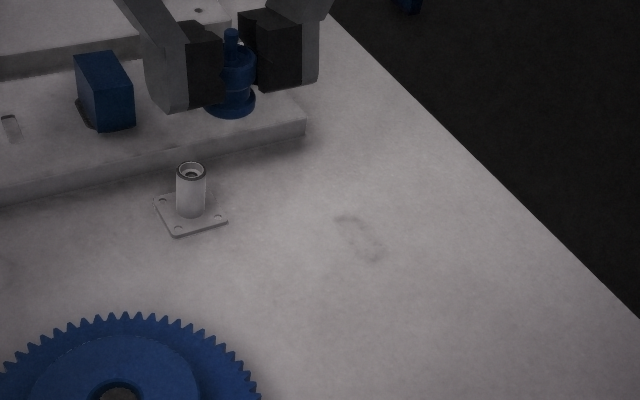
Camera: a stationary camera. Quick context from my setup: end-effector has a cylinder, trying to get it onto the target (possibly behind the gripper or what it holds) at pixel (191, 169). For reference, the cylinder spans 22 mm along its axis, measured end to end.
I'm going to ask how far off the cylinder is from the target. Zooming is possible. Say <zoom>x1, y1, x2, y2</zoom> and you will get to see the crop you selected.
<zoom>120, 0, 330, 210</zoom>
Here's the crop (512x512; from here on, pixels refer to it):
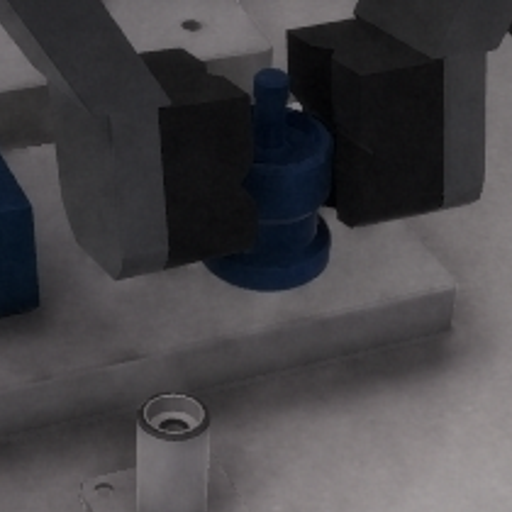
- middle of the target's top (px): (173, 413)
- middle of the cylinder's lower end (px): (263, 254)
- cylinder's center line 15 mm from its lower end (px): (270, 136)
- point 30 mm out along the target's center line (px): (177, 195)
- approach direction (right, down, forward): [-0.13, 0.73, 0.67]
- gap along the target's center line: 20.8 mm
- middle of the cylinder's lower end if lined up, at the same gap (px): (176, 266)
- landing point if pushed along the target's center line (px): (255, 399)
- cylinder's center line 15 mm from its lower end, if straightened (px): (270, 136)
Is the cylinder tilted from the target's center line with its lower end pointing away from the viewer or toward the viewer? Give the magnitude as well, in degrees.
0°
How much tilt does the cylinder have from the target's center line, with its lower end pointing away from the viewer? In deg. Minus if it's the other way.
0
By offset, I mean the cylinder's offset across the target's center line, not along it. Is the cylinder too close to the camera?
No.
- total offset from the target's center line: 9.8 mm
